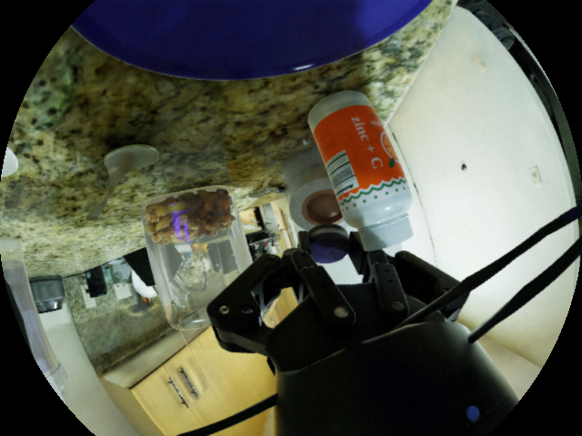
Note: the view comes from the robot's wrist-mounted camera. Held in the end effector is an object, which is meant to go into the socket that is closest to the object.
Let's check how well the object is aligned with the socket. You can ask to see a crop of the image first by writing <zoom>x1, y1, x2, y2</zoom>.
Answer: <zoom>260, 150, 360, 250</zoom>
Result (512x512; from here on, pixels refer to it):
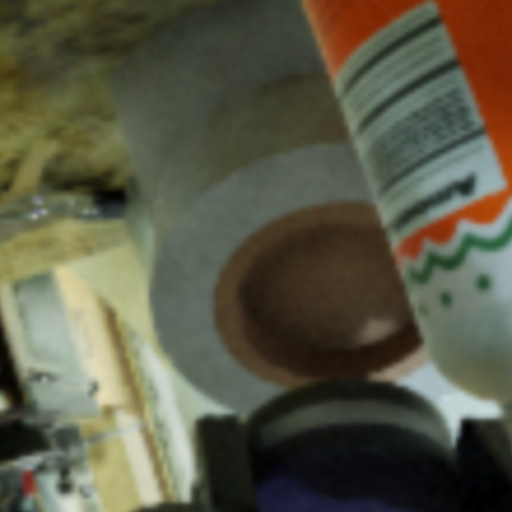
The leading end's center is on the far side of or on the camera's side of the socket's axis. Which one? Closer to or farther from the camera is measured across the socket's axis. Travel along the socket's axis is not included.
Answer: far side
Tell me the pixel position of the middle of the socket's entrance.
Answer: (340, 306)
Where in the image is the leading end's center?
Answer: (340, 455)
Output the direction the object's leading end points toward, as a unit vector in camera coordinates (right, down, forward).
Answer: [0.02, -0.70, 0.71]
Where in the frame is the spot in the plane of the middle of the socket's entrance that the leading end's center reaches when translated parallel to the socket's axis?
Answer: (326, 330)
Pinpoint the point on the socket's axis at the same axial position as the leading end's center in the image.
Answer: (357, 430)
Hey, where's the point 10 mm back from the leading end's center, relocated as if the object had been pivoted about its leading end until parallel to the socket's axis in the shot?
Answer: (345, 500)
